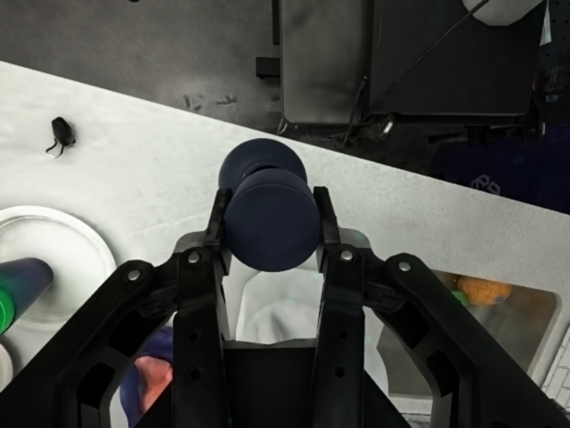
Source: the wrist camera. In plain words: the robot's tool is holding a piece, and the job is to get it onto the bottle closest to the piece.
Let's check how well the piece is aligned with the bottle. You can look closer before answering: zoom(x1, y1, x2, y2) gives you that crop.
zoom(230, 110, 370, 250)
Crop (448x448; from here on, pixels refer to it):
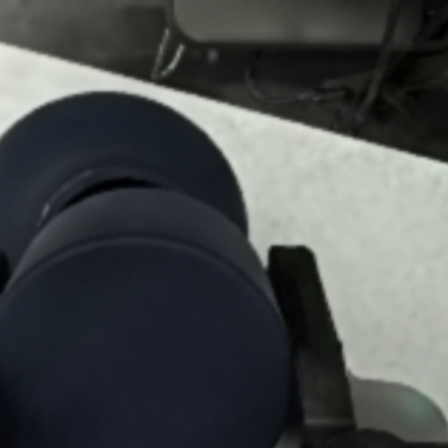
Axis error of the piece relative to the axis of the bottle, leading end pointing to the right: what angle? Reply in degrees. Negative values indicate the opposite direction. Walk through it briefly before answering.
Leading end at [142, 314]
20 mm back along its center line: [138, 364]
If it were straight, that would be at [158, 340]
The difference has a component of 20.3 px to the left
At about 7.06 px/mm, that's 20.3 / 7.06 = 2.9 mm
Its rear end leans asin(2.9 / 20) = 8° that way, so its leading end points to the right
Answer: 8
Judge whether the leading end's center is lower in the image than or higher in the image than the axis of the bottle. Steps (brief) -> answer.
Leading end at [142, 314], bottle at [126, 260]
Gap along the axis ≈ 30.6 mm
Pushed straight on, it lands at [125, 286]
Its miss has a component of 25.3 px toward the bottom of the picture
Scale that way ≈ 4.99 px/mm
Offset = 25.3 / 4.99 = 5.1 mm
Answer: Lower
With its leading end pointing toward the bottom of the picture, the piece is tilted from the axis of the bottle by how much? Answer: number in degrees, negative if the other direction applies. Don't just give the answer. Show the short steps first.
Leading end at [142, 314]
20 mm back along its center line: [138, 364]
If it were straight, that would be at [158, 340]
The difference has a component of 24.6 px toward the bottom of the picture
At about 6.92 px/mm, that's 24.6 / 6.92 = 3.6 mm
Its rear end leans asin(3.6 / 20) = 10° that way, so its leading end points toward the top of the picture
Answer: -10
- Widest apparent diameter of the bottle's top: 185 px
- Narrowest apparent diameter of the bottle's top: 180 px
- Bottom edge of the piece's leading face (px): [144, 428]
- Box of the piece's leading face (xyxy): [12, 186, 270, 427]
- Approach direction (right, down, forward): [-0.15, -0.21, 0.97]
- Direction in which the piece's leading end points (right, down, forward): [-0.01, -0.38, 0.93]
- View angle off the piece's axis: 21 degrees
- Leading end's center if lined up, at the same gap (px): [144, 283]
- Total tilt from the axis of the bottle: 13 degrees
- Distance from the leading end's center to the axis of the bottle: 5.1 mm
